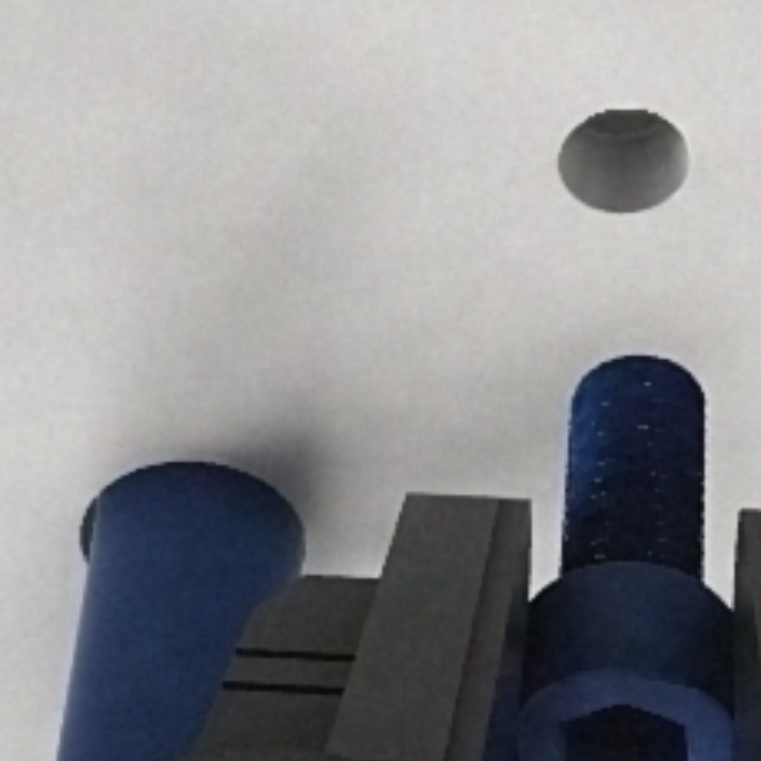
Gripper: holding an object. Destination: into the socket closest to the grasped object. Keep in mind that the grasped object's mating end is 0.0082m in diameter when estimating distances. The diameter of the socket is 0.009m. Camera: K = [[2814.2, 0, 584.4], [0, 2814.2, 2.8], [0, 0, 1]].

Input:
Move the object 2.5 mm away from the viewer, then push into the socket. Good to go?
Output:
No. Tilt the object's back end 4 degrees to the right, pivoting on its leading end. Then make that move, and slide it straight in.
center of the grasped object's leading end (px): [638, 399]
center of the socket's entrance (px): [624, 162]
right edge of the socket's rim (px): [689, 159]
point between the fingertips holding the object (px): [625, 725]
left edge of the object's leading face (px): [571, 400]
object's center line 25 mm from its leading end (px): [626, 705]
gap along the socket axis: 26.7 mm
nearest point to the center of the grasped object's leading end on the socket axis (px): [639, 428]
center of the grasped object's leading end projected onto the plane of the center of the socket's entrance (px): [623, 134]
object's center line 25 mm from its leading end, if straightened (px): [655, 715]
